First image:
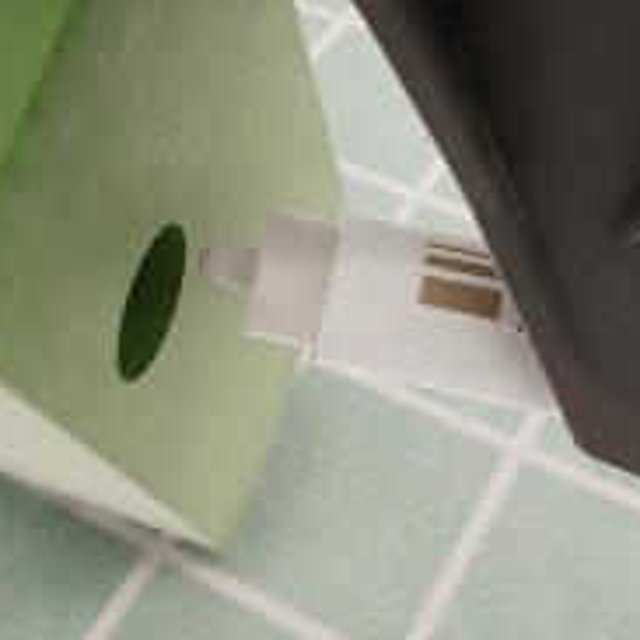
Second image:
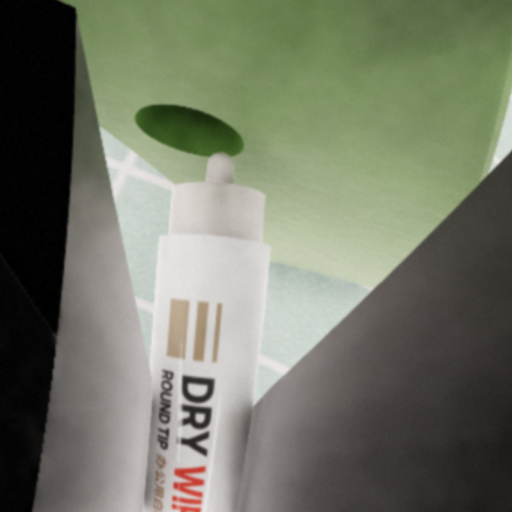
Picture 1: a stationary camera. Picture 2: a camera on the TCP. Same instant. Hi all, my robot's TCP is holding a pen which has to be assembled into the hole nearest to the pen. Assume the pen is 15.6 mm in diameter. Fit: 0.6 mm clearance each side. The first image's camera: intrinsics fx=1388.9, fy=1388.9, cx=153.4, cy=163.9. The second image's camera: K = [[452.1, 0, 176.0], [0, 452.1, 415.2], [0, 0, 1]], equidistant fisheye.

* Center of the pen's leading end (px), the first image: (199, 257)
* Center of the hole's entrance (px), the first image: (153, 303)
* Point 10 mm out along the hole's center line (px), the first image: (245, 332)
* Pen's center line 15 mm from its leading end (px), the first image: (344, 289)
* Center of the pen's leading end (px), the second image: (222, 152)
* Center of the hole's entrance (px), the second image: (189, 132)
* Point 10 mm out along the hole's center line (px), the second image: (169, 191)
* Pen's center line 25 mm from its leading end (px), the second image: (208, 323)
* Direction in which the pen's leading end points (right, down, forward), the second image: [0.08, -0.95, -0.29]
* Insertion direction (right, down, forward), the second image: [0.29, -0.94, -0.19]
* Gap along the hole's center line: 2.7 mm
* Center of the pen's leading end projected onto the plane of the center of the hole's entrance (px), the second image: (227, 136)
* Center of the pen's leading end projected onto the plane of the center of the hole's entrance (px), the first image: (175, 250)
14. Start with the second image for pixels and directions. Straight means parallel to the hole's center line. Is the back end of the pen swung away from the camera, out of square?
Yes
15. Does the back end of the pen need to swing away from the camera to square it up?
No
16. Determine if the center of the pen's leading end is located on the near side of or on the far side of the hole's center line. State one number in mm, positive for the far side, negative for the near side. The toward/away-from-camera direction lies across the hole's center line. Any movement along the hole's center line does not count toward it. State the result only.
-2.8
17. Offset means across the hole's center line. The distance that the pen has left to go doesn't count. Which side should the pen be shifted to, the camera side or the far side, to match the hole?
The far side, 2.8 mm.
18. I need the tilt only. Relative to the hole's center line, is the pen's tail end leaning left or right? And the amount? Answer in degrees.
13° right
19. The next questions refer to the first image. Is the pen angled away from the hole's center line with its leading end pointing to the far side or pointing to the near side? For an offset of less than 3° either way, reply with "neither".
Near side
